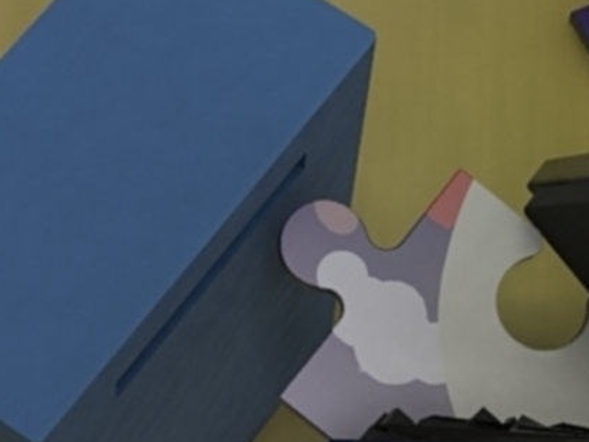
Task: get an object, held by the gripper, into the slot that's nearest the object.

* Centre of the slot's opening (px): (213, 272)
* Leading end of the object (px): (288, 217)
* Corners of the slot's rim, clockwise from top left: (306, 151), (304, 170), (115, 399), (115, 382)
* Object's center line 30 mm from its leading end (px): (520, 403)
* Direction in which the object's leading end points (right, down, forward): [-0.78, -0.62, 0.02]
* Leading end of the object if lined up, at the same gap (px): (224, 280)
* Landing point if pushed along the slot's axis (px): (277, 210)
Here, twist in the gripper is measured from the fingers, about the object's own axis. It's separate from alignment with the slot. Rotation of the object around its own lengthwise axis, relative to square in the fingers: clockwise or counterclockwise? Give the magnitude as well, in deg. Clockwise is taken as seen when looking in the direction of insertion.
Counterclockwise, 12°
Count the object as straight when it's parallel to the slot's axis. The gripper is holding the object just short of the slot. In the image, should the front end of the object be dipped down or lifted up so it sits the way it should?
down
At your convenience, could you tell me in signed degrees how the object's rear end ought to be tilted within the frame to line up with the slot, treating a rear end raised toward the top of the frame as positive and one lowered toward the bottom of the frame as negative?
+6°
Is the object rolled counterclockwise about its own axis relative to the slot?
Yes
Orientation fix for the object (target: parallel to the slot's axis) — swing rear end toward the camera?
Yes
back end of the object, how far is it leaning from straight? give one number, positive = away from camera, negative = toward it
+12°
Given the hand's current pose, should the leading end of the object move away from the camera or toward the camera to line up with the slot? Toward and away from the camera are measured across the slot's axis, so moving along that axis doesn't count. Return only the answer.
Toward
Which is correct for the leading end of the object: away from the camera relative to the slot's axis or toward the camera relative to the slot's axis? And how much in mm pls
Away, 8.2 mm
